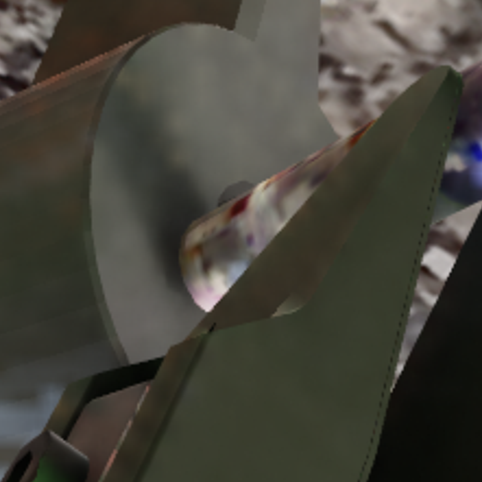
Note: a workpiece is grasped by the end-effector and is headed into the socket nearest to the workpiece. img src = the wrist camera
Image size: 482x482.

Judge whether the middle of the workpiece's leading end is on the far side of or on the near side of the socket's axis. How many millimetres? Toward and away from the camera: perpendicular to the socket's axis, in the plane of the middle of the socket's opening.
9.6 mm to the near side
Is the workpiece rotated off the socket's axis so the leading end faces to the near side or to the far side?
Far side
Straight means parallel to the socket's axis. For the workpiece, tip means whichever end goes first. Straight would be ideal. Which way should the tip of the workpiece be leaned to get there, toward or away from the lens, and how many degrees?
Toward the lens, 6°
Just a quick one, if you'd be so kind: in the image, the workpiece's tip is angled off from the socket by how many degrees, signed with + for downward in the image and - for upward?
+7°
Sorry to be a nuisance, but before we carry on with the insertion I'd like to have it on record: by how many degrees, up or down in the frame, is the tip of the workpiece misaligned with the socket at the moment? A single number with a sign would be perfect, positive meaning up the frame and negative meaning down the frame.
-7°
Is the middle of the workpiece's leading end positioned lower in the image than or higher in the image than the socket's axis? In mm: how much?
1.7 mm lower
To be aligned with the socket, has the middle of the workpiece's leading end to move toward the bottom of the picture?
No
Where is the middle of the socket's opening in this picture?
(254, 239)
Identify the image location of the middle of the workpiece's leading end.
(214, 270)
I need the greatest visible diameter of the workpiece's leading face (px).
106
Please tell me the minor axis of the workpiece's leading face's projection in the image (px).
72
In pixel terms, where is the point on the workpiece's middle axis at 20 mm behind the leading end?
(364, 192)
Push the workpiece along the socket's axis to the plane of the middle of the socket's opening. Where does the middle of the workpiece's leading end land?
(201, 274)
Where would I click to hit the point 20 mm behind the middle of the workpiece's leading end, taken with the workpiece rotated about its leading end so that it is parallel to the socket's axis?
(386, 216)
